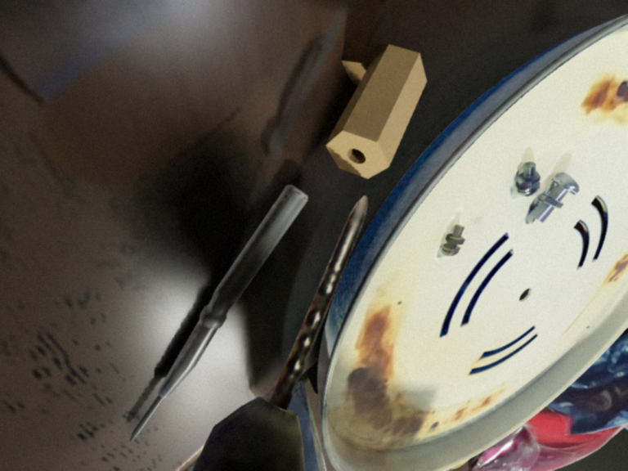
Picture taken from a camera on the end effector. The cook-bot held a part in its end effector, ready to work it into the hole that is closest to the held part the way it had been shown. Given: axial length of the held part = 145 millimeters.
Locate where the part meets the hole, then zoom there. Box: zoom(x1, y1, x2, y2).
zoom(260, 100, 470, 310)
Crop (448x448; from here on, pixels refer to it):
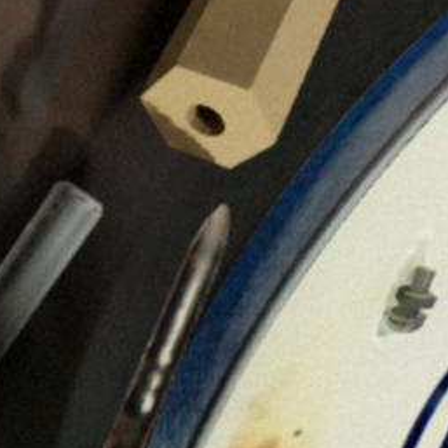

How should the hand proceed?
Shift the part 6.6 mm left and 8.8 mm toward the camera. Then guide it straight in.
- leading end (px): (224, 207)
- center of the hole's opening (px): (204, 120)
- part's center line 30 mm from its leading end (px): (129, 427)
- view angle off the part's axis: 58 degrees
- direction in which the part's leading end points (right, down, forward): [0.40, -0.84, 0.37]
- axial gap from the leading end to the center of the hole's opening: 3.9 mm
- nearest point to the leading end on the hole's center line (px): (192, 146)
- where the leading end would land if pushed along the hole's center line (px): (236, 183)
